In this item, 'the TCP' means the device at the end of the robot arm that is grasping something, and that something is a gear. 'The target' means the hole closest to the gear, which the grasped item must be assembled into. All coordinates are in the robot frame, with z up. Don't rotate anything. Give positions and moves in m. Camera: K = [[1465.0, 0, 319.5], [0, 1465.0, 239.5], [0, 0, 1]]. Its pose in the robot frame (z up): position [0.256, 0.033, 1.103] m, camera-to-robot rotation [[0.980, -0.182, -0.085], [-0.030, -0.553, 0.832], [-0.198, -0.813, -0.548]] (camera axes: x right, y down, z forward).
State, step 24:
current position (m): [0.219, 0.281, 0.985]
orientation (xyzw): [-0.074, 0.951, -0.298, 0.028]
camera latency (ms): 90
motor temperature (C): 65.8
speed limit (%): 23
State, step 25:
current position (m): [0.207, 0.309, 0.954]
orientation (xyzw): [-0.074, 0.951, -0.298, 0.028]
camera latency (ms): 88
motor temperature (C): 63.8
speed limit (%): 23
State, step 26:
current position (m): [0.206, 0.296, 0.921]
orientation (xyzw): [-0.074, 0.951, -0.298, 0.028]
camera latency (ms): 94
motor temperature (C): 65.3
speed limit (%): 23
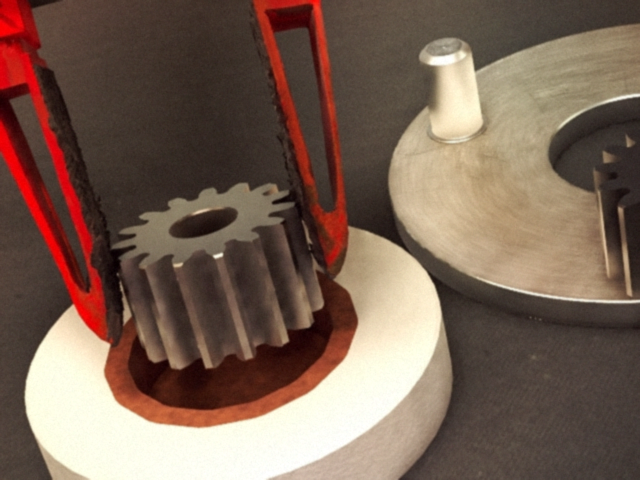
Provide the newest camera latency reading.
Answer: 94 ms

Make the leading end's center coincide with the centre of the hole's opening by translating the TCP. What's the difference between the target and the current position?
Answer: [-0.002, 0.001, -0.005]

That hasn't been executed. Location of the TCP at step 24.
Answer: [0.219, 0.281, 0.985]
